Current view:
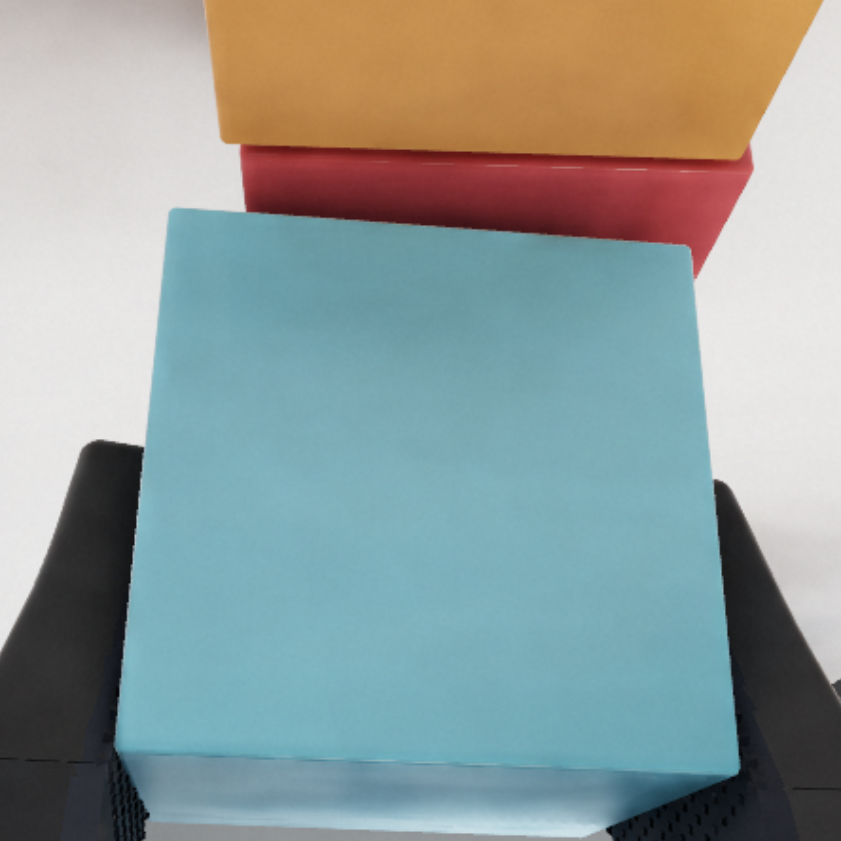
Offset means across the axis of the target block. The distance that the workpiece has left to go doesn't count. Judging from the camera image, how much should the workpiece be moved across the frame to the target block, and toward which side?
6.5 mm toward the right

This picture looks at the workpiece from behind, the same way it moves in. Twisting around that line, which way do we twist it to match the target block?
Counterclockwise.

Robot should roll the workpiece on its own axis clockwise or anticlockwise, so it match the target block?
anticlockwise
